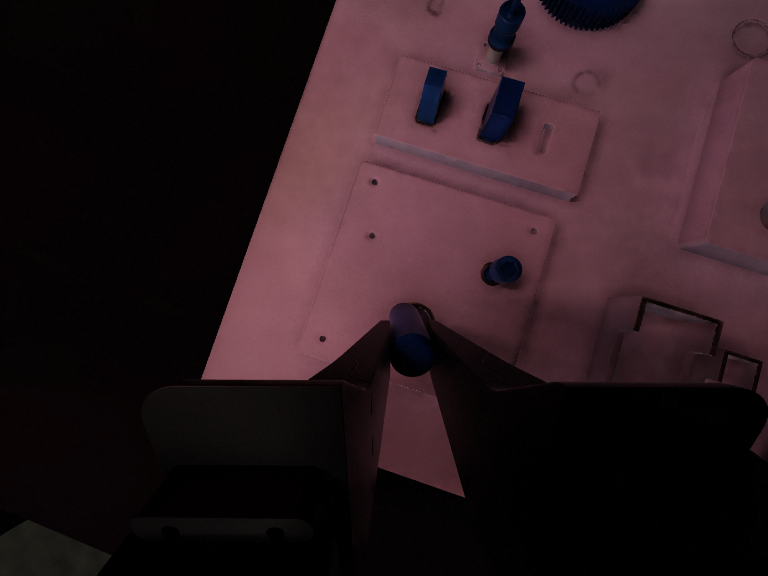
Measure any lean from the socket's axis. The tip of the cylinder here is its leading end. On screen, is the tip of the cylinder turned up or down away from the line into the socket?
up
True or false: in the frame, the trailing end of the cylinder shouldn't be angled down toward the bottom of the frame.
True
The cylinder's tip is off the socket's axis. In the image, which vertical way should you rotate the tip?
Down
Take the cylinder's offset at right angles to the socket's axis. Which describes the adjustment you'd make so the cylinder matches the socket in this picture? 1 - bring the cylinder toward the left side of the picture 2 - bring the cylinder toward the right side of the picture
2
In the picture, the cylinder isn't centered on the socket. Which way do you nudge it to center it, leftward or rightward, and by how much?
Rightward, 5.7 mm
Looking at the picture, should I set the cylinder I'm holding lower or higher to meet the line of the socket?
lower
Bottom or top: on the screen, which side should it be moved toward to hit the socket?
bottom
